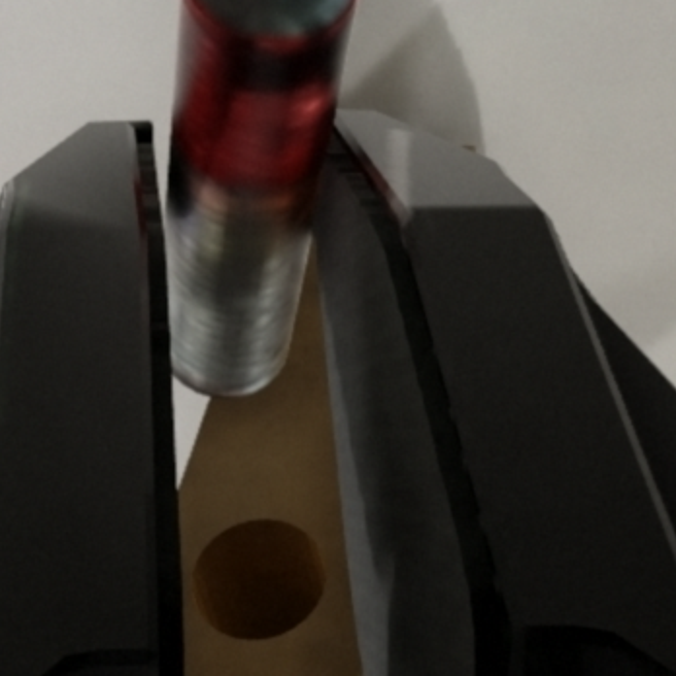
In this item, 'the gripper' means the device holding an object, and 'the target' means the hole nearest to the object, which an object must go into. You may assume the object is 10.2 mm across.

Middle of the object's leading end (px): [221, 343]
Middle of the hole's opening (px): [258, 577]
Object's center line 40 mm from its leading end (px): [266, 9]
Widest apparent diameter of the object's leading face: 132 px
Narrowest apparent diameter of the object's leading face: 117 px
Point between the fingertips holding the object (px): [236, 157]
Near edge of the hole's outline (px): [275, 636]
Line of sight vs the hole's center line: 36 degrees
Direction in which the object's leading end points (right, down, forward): [-0.01, 0.66, 0.75]
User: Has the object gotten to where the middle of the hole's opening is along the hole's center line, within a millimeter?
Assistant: No
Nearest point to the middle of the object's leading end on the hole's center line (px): [211, 433]
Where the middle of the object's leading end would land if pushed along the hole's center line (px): [265, 486]
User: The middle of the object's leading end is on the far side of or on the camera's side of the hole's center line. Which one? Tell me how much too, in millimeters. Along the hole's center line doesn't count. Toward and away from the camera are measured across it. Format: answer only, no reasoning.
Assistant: Far side, 8.2 mm
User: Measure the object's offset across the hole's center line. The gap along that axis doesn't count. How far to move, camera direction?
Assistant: 8.2 mm toward the camera.
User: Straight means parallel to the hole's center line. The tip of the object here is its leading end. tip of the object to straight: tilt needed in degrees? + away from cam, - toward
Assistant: -17°
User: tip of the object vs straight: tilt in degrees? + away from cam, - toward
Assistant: +17°
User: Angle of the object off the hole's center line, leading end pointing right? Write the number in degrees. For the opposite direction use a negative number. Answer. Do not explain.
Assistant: -12
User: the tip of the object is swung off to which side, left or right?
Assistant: left
